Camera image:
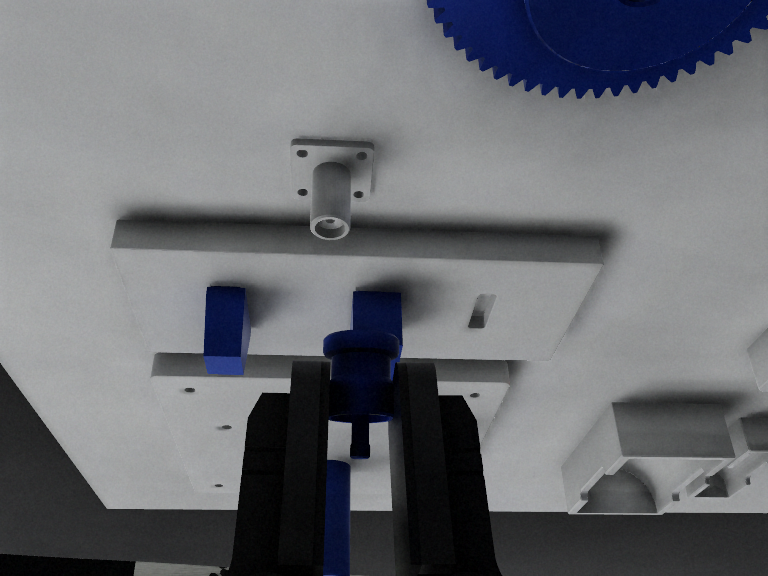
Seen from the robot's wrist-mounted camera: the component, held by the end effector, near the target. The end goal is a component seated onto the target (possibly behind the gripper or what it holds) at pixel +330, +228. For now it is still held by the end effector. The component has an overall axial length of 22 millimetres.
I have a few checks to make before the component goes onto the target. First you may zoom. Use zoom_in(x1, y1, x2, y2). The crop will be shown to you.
zoom_in(140, 130, 520, 510)
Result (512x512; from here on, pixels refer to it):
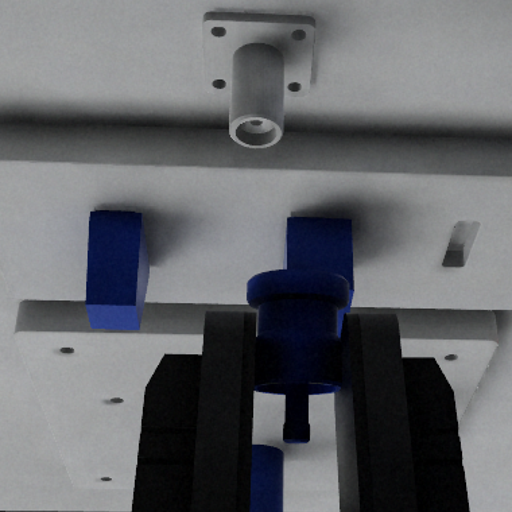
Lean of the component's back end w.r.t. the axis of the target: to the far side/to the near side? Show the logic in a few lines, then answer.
If it were straight, the component would be seen about 61° from end-on
It's seen about 76° from end-on
Its back end leans 76 - 61 = 15° to the far side, so its leading end points to the near side
Final answer: far side
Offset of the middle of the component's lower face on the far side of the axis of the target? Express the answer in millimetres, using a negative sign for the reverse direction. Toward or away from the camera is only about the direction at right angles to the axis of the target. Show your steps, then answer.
Leading end at (298, 281), target at (256, 133)
Gap along the axis ≈ 24.0 mm
Pushed straight on, it lands at (298, 146)
Its miss has a component of 12.2 px to the far side
Scale that way ≈ 3.96 px/mm
Offset = 12.2 / 3.96 = 3.1 mm
Final answer: 3.1
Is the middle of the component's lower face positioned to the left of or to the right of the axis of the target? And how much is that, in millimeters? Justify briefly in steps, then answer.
Leading end at (298, 281), target at (256, 133)
Gap along the axis ≈ 24.0 mm
Pushed straight on, it lands at (298, 146)
Its miss has a component of 41.9 px right
Scale that way ≈ 6.53 px/mm
Offset = 41.9 / 6.53 = 6.4 mm
Final answer: right, 6.4 mm
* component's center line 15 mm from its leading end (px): (297, 387)
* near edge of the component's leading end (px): (299, 267)
